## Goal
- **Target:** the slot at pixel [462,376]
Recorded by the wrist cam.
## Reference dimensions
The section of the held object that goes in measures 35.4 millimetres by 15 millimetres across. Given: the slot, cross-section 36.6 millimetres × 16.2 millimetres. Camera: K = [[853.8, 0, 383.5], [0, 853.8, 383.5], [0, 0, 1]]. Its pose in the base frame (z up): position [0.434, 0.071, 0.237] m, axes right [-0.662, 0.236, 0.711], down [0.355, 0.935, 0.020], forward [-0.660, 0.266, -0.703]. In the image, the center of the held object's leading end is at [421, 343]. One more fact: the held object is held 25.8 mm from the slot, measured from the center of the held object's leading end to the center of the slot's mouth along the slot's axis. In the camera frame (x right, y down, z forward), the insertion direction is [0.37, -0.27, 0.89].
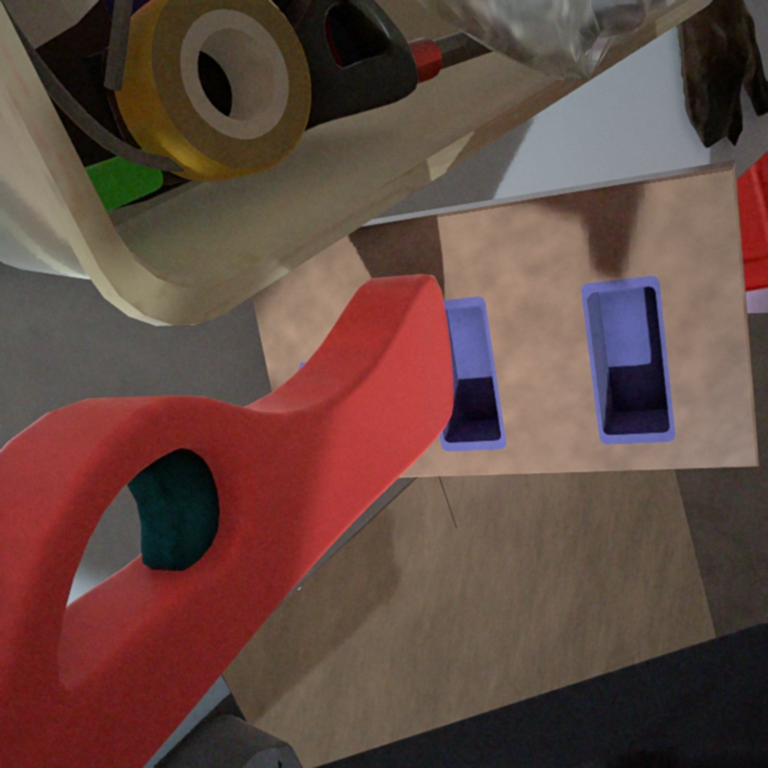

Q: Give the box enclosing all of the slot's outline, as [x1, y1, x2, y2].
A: [422, 305, 502, 443]
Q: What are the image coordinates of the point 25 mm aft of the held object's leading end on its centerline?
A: [384, 371]
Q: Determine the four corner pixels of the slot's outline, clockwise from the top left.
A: [422, 312], [481, 305], [502, 440], [444, 443]
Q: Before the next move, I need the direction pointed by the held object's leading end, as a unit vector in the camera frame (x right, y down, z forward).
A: [0.34, -0.28, 0.90]
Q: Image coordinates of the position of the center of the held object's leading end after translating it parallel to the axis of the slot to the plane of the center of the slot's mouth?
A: [453, 320]
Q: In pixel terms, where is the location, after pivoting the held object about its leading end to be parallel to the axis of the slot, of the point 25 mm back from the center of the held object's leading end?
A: [381, 370]
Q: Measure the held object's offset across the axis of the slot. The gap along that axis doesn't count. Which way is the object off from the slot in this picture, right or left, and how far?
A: Left, 2.8 mm
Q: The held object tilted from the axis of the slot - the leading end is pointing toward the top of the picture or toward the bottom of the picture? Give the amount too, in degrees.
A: 0 degrees
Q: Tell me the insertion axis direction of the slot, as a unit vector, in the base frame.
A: [-0.93, 0.07, -0.37]
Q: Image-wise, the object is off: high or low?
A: High
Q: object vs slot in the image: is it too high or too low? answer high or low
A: high
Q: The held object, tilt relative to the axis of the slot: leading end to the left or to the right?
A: Left
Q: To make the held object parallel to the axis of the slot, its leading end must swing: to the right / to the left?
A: Right
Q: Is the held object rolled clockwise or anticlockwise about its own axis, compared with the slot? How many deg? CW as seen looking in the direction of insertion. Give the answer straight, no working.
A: Clockwise, 3 degrees
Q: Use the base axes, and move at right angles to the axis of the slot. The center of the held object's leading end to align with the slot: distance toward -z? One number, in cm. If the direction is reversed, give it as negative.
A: +0.02
